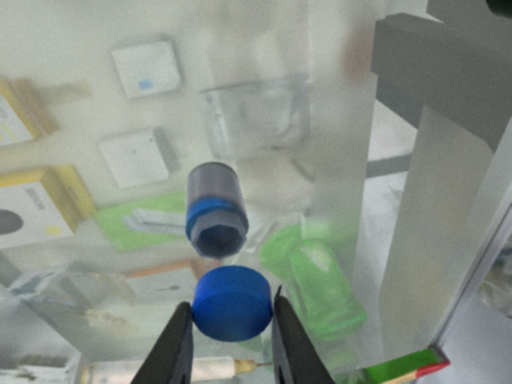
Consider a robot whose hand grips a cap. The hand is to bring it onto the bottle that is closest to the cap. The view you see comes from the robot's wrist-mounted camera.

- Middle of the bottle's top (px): (219, 241)
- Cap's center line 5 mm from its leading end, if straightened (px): (235, 306)
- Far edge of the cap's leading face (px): (235, 318)
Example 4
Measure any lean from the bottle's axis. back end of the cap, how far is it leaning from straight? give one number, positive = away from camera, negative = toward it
-8°
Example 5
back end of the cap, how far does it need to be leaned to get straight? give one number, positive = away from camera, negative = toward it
+8°
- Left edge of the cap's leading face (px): (195, 295)
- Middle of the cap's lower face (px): (233, 293)
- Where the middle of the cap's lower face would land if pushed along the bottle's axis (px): (227, 251)
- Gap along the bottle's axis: 19.1 mm
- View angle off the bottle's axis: 47°
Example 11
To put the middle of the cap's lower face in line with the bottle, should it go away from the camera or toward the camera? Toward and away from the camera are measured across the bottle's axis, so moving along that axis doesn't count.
Toward
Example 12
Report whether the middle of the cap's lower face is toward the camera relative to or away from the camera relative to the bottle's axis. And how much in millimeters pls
6.0 mm away
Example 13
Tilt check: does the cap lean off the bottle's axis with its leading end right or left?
Right
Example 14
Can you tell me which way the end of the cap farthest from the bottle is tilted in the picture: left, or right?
Left
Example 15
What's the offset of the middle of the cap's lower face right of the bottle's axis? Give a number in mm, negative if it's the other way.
2.5
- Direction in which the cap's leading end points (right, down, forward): [-0.04, -0.50, 0.87]
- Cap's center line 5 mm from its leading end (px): (232, 305)
